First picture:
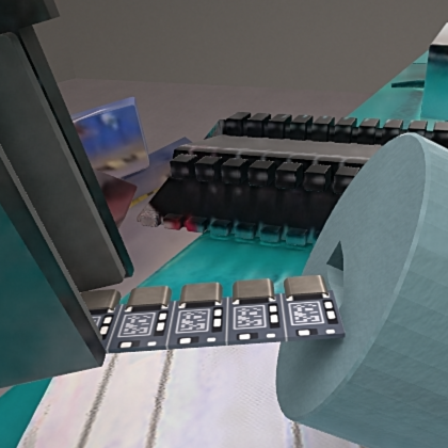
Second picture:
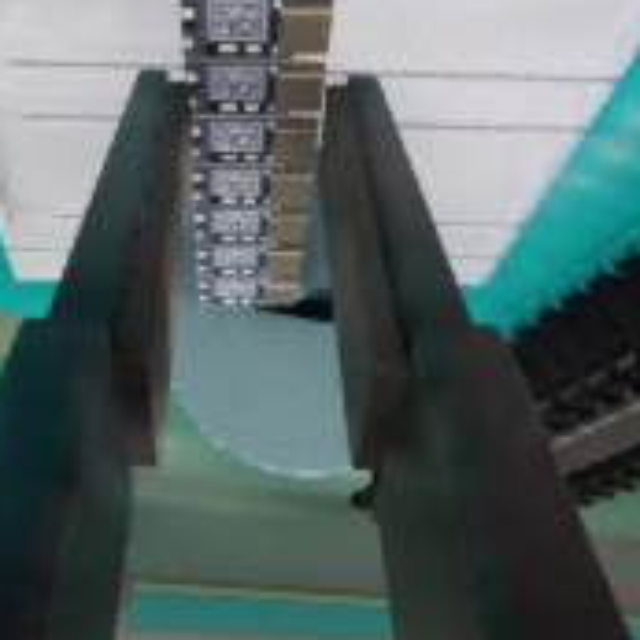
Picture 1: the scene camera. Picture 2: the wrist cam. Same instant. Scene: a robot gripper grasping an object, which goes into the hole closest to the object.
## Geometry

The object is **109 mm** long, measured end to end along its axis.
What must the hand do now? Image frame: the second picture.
Tilt the object's tail end 5° right and 27° down in the image, pivoting on its leading end. Shift the object 13.1 mm right. Then push it straight in.
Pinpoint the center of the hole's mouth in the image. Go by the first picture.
[336, 276]
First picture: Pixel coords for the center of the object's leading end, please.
[337, 305]
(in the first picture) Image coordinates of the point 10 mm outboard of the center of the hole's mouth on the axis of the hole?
[295, 258]
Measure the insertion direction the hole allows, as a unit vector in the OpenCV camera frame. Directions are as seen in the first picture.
[0.91, 0.36, 0.18]
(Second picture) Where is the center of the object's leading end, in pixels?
[247, 303]
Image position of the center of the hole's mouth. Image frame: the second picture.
[309, 305]
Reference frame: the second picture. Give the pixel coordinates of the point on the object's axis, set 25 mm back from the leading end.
[247, 231]
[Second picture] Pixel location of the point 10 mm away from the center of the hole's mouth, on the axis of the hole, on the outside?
[319, 302]
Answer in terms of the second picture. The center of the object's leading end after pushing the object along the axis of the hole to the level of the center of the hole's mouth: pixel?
[247, 303]
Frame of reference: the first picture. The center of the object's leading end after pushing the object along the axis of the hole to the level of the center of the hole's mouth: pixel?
[341, 307]
